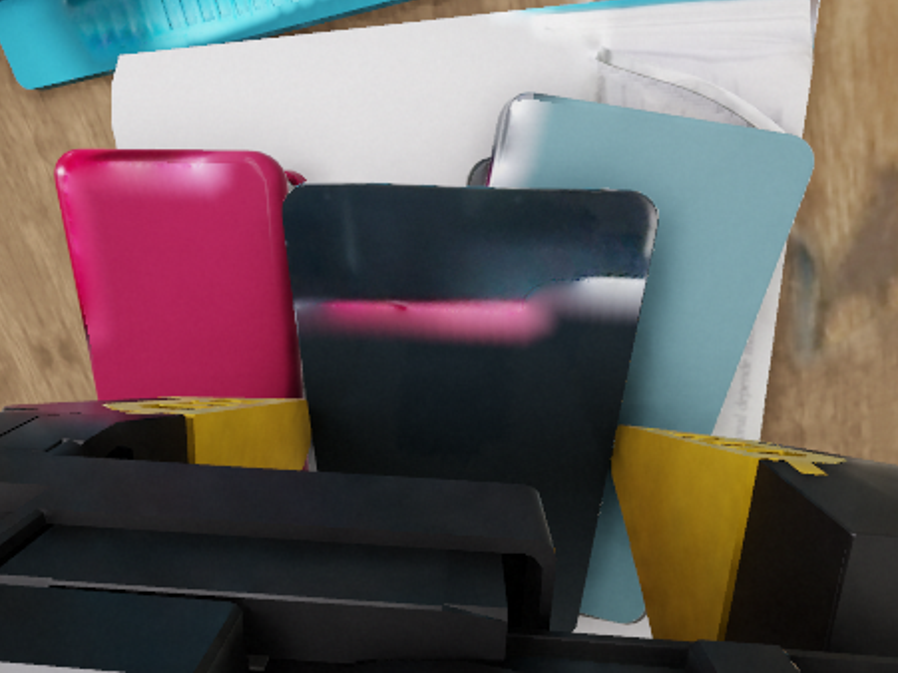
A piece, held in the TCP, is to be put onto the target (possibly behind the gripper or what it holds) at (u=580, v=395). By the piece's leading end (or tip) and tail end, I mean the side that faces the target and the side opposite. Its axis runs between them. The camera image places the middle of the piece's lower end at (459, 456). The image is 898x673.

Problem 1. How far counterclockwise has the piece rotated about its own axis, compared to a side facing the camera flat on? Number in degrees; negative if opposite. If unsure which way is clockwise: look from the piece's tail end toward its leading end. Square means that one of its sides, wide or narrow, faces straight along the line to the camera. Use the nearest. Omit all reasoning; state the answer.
+1
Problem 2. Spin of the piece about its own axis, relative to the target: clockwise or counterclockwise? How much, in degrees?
8 degrees counterclockwise
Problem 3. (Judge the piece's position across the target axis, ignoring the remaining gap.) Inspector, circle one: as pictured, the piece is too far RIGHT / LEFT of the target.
Left
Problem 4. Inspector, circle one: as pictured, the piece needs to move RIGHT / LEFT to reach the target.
Right
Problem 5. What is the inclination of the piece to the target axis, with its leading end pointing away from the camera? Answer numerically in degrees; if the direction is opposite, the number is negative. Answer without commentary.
-10
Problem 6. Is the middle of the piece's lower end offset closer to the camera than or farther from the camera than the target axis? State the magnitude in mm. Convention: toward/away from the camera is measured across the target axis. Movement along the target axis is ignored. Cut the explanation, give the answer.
12.8 mm farther
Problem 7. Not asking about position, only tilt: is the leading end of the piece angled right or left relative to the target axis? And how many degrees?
5 degrees left
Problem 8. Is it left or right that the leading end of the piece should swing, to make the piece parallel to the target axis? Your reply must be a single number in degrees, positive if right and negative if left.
+5
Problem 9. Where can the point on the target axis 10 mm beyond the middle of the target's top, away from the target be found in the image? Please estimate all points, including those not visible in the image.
(584, 412)
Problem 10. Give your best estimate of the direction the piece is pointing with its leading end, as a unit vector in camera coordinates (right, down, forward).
[0.06, -0.41, 0.91]
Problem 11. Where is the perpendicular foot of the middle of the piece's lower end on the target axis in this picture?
(586, 424)
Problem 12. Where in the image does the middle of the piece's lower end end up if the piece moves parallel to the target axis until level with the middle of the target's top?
(466, 426)
